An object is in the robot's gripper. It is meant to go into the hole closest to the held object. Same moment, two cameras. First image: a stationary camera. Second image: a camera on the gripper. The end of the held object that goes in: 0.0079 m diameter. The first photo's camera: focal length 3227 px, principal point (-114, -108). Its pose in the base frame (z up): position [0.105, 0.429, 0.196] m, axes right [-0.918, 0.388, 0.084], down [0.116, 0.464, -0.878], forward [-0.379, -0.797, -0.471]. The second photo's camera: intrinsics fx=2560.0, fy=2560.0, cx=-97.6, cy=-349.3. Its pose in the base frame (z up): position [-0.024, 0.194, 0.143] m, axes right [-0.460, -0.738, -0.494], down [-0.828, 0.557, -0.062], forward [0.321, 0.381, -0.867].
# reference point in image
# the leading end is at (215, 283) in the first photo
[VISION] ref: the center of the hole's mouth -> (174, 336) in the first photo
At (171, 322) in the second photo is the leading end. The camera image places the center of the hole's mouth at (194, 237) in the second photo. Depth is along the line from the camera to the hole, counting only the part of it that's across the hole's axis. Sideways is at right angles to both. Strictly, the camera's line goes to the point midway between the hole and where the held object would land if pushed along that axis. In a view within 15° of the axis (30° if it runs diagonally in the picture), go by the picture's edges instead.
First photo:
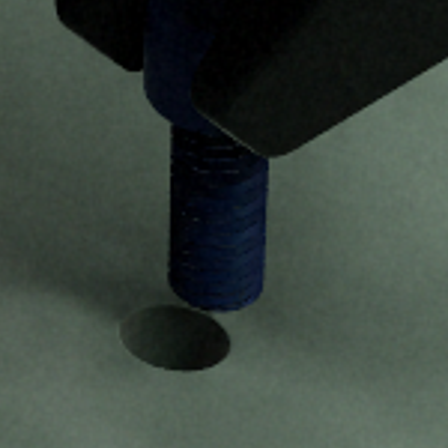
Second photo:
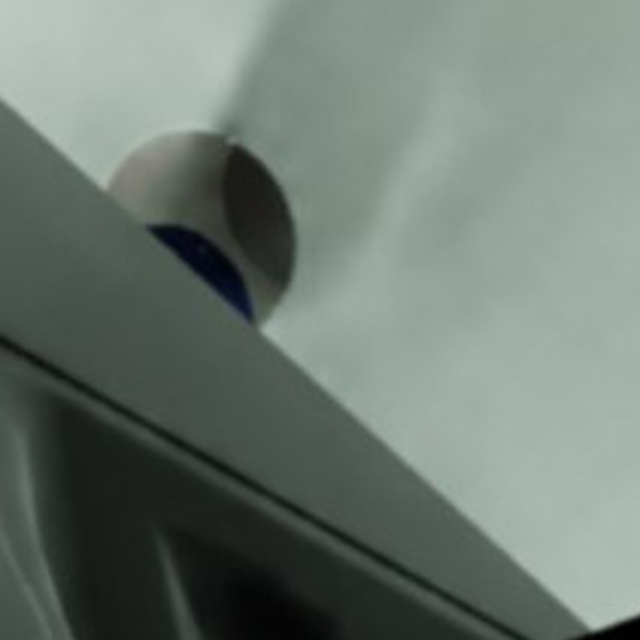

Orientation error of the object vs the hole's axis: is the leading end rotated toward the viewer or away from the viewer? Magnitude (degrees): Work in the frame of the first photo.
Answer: Away, 6°

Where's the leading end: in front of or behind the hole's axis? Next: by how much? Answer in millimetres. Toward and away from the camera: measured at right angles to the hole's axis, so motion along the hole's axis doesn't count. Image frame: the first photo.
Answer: Behind, 1.2 mm

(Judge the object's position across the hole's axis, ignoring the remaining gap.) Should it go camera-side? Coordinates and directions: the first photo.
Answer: Yes.

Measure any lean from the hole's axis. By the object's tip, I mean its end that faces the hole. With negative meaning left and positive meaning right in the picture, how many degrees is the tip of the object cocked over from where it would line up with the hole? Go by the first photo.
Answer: 6°
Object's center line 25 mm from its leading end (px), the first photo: (223, 38)
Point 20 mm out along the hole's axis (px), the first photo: (206, 133)
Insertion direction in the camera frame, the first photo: [-0.08, 0.88, 0.47]
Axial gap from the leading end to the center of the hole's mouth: 5.1 mm
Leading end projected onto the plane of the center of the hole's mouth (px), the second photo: (219, 302)
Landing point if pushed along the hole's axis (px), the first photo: (207, 334)

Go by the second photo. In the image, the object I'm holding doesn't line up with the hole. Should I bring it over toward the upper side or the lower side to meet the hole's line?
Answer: upper

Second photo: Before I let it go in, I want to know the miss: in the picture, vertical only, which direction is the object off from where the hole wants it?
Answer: Down
